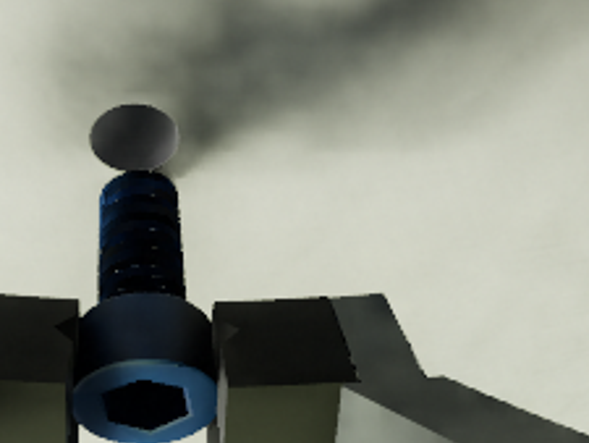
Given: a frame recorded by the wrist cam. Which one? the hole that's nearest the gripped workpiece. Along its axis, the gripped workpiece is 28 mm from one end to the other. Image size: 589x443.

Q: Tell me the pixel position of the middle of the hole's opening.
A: (134, 139)

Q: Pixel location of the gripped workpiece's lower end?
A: (138, 196)

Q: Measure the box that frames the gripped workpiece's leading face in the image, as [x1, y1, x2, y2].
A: [99, 166, 177, 224]

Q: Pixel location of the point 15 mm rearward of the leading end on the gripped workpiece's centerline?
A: (141, 298)

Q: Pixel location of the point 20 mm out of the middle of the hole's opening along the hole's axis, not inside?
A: (136, 272)

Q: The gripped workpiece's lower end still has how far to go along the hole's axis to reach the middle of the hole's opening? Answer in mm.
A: 4 mm

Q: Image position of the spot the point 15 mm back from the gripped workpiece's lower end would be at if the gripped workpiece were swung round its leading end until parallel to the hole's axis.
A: (140, 298)

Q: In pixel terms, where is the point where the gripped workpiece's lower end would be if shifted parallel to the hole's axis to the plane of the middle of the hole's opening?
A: (138, 170)

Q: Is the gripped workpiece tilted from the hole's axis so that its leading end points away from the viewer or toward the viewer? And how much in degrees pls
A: 0°

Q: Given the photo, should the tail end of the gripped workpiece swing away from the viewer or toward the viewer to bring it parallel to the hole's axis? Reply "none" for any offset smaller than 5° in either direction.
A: none

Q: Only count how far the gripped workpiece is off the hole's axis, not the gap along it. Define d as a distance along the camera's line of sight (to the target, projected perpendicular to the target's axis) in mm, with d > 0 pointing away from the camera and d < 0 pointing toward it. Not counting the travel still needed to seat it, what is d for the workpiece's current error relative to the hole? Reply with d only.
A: 4

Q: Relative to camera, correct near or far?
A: Near

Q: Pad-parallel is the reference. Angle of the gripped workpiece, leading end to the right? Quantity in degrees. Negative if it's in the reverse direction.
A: -2
